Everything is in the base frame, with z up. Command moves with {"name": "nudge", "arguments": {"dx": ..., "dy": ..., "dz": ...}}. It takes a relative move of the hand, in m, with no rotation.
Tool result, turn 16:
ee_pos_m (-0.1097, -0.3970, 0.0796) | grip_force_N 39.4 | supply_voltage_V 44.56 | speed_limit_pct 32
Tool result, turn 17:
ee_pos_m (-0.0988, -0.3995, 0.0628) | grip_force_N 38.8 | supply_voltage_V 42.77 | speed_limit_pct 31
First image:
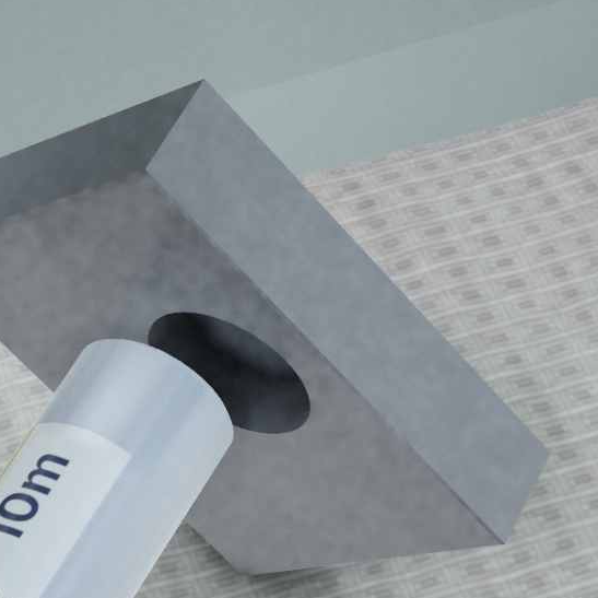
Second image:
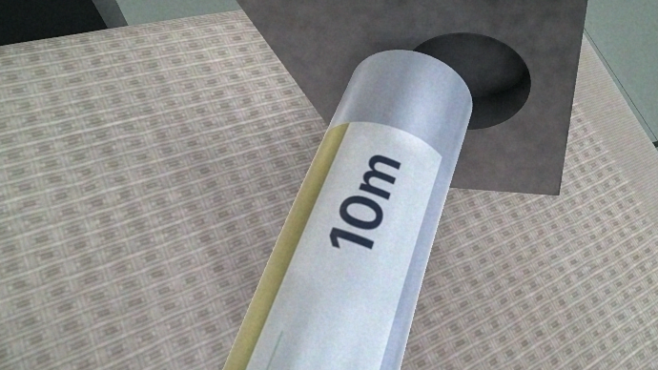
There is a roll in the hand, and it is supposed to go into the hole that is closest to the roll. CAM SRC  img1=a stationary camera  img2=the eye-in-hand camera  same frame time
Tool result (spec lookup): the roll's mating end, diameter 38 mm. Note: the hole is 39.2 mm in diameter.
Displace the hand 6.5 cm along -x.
{"name": "nudge", "arguments": {"dx": -0.0650, "dy": 0.0000, "dz": 0.0000}}

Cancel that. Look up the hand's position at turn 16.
(-0.1097, -0.3970, 0.0796)
